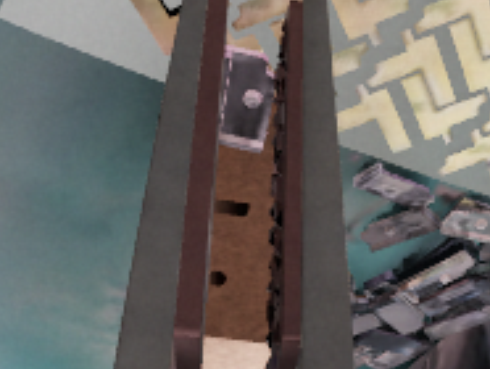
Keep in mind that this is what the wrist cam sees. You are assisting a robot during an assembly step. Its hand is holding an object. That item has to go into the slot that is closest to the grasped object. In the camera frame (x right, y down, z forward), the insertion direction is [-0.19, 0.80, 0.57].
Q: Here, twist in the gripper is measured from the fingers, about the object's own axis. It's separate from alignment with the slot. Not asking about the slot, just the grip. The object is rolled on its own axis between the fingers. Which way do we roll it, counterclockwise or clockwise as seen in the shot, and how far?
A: Counterclockwise, 8°
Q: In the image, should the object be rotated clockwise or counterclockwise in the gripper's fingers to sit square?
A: counterclockwise
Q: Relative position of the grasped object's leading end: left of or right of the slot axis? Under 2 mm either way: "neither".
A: neither
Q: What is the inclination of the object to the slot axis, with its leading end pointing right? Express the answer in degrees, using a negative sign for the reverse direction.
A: 1
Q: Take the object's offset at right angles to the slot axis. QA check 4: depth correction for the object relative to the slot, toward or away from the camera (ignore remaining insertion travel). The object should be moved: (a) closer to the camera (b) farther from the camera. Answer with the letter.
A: a
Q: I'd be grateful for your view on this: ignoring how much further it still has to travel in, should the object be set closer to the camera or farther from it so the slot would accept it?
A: closer
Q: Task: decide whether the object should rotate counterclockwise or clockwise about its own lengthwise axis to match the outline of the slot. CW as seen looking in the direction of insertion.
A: Counterclockwise
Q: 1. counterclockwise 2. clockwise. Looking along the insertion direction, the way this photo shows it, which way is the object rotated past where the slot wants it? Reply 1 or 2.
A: 2
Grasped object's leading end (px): (237, 142)
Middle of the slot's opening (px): (222, 206)
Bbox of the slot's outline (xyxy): [195, 196, 249, 217]
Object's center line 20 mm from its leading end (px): (252, 61)
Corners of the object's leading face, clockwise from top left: (213, 131), (264, 142), (261, 154), (210, 142)
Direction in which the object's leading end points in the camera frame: [-0.16, 0.76, 0.63]
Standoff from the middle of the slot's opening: 15.2 mm
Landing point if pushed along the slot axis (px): (225, 198)
